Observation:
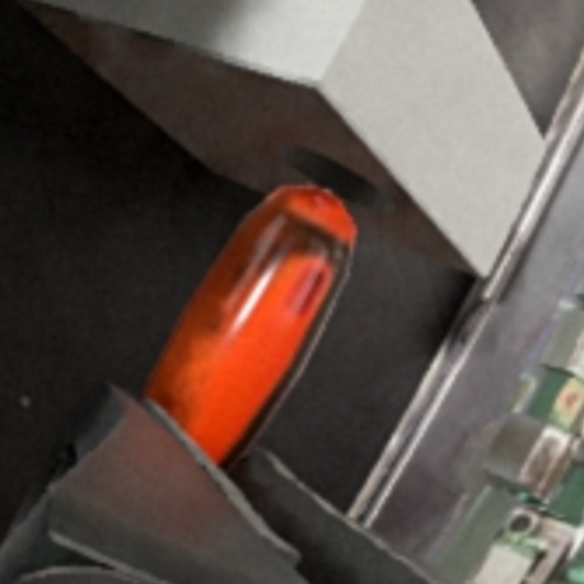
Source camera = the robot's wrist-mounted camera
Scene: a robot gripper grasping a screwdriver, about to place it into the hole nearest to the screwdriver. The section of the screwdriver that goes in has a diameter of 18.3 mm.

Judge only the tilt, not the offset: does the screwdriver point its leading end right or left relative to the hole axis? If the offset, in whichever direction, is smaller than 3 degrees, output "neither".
neither
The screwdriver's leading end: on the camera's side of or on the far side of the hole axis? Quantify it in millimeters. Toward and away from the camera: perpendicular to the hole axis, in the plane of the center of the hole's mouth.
Hard to tell from this view: probably between 1.0 mm to the camera's side and 9.0 mm to the far side. I'd look again from closer, or from another side.
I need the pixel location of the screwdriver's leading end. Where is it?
x=325, y=193
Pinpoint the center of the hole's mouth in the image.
x=334, y=178
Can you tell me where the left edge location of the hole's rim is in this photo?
x=275, y=145
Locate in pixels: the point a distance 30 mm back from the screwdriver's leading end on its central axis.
x=227, y=368
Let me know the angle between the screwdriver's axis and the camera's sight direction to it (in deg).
79 degrees
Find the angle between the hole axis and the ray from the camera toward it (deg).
78 degrees
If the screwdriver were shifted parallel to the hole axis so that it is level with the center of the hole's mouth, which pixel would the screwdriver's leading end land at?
x=332, y=180
